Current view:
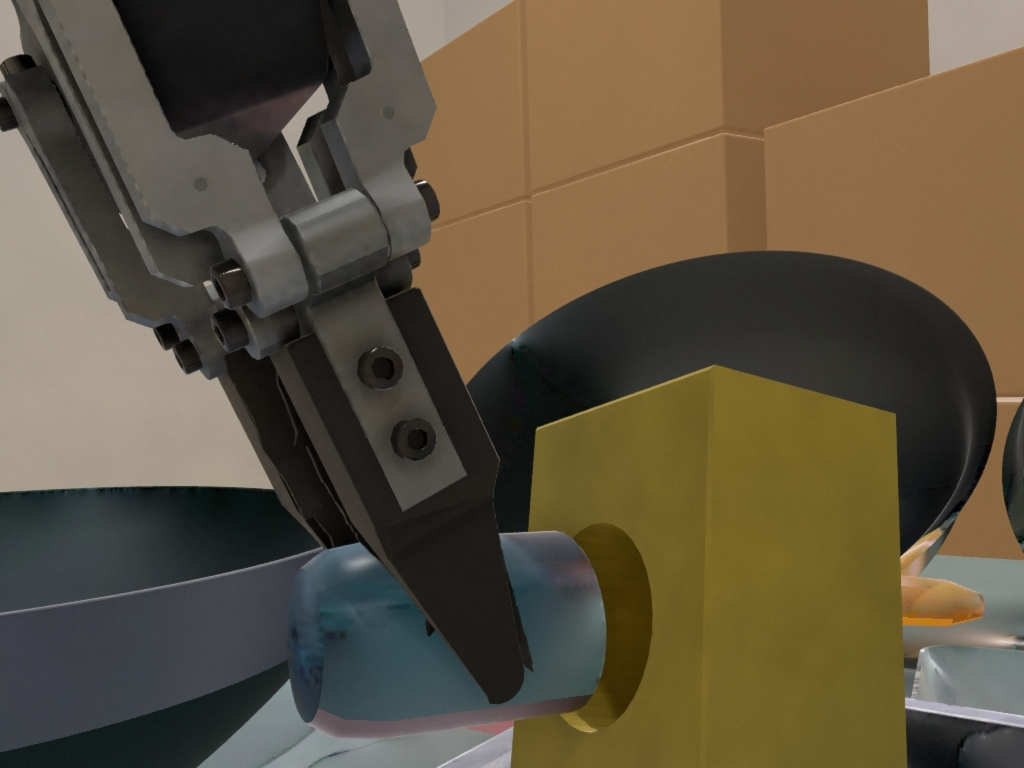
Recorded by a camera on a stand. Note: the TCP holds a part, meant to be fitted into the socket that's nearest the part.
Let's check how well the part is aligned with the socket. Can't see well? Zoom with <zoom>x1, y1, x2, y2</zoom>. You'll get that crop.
<zoom>210, 278, 700, 768</zoom>
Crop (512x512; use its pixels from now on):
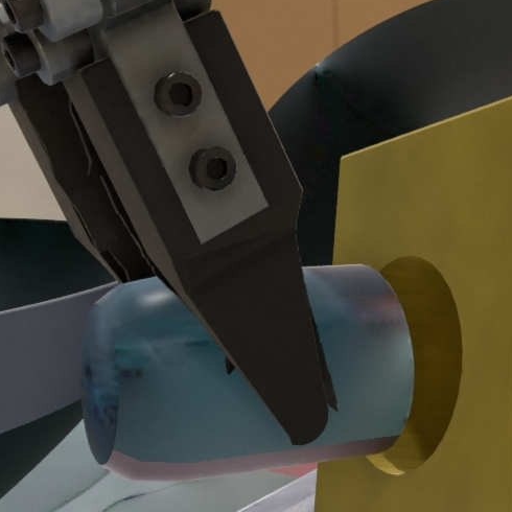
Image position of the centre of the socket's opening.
(398,362)
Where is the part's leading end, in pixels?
(368,356)
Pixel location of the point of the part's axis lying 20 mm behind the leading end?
(254,368)
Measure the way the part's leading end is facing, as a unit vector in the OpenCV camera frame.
[0.90, 0.02, 0.43]
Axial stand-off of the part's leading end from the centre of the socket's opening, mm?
5.8 mm
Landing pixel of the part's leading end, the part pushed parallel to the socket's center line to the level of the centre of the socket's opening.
(398,360)
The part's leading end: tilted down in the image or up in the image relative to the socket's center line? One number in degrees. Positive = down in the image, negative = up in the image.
-10.5
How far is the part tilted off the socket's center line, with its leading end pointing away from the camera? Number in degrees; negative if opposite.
-2.5
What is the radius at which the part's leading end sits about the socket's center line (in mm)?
0.3
